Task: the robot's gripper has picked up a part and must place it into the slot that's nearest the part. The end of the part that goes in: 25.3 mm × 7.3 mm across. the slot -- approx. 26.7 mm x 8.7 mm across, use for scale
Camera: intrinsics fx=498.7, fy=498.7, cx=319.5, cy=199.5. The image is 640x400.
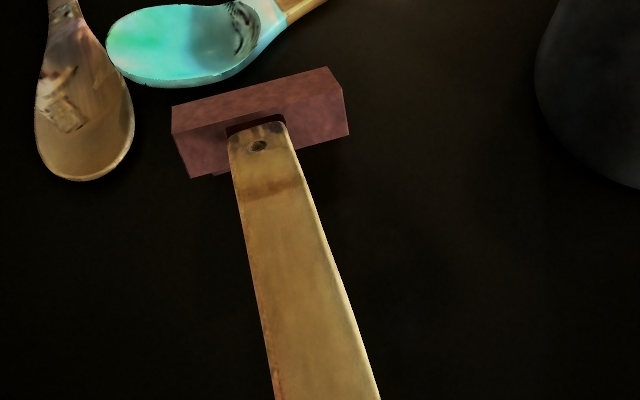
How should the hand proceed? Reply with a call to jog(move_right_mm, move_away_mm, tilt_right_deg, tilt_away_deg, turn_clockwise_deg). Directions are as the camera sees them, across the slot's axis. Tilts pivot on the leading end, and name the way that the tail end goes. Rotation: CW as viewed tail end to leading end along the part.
jog(-0.1, 0.4, 1, -2, 3)

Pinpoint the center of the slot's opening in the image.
(255, 129)

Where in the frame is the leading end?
(256, 131)

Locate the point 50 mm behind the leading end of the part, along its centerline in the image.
(274, 202)

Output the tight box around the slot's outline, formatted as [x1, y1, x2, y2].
[221, 111, 287, 146]

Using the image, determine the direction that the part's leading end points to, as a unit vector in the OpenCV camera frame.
[-0.22, -0.59, 0.78]

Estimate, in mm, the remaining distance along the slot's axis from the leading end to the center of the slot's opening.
2.9 mm

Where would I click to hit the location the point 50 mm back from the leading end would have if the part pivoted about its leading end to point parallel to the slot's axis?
(274, 198)

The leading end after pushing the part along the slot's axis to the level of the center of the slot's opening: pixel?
(255, 128)
